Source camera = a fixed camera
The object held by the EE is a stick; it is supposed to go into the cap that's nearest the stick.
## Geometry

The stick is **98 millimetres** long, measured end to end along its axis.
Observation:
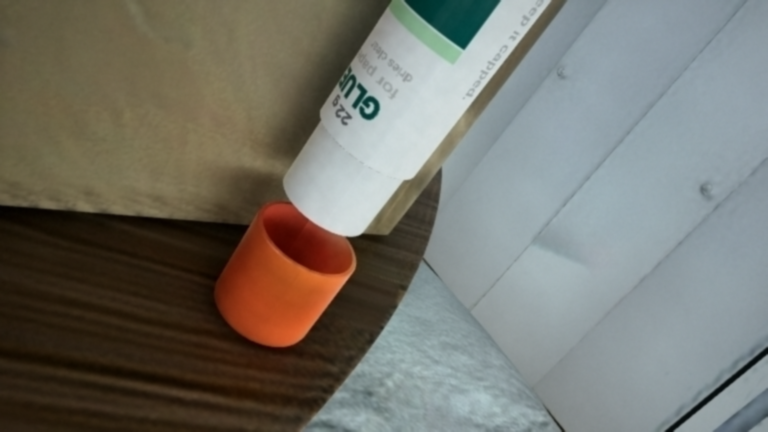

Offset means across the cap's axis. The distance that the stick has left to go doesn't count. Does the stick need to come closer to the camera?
Yes.
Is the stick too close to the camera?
No.
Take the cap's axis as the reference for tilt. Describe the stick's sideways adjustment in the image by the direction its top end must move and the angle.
Left, 1.6°
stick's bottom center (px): (325, 202)
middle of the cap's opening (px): (309, 237)
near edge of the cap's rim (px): (293, 261)
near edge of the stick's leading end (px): (312, 221)
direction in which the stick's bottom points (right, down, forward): [-0.56, 0.72, 0.42]
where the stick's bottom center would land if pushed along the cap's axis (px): (313, 220)
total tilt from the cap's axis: 1.6 deg
